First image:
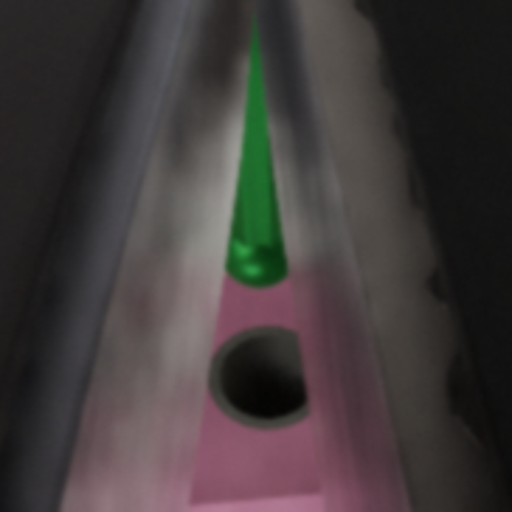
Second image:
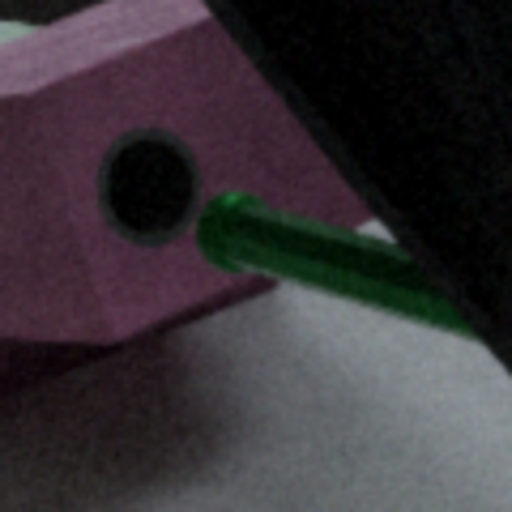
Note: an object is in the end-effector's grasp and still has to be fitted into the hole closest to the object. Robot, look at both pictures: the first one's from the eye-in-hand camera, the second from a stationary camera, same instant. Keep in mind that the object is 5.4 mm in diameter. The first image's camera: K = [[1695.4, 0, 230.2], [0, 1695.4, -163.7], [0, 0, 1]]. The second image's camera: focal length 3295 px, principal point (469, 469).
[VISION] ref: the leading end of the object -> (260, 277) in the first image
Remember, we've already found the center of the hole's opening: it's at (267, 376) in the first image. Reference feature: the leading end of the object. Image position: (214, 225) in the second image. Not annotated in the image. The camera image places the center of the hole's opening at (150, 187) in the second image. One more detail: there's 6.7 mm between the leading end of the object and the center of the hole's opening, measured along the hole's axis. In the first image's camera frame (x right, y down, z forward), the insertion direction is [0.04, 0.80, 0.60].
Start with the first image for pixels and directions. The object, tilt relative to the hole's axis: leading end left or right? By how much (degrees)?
0°
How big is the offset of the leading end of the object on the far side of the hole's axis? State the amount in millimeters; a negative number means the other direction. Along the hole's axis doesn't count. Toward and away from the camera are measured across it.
+3
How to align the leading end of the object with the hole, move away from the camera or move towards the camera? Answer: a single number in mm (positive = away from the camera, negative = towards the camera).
-3
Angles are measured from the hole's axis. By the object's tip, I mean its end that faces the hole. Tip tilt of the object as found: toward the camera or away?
As found, the tip is tilted 10° toward the camera.
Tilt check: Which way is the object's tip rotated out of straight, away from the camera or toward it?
The tip is rotated 10° toward the camera.
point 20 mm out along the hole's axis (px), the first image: (259, 171)
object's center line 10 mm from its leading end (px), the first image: (256, 154)
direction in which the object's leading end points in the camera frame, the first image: [0.03, 0.89, 0.46]
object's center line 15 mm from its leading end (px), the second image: (343, 264)
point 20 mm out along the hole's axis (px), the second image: (305, 183)
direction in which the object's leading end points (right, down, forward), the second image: [-0.59, -0.22, 0.78]
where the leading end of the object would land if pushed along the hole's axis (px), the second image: (165, 225)
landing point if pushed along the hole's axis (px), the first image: (262, 341)
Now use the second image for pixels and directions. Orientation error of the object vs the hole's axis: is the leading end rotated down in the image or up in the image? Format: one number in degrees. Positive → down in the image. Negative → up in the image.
-9
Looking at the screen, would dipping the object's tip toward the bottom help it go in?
Yes
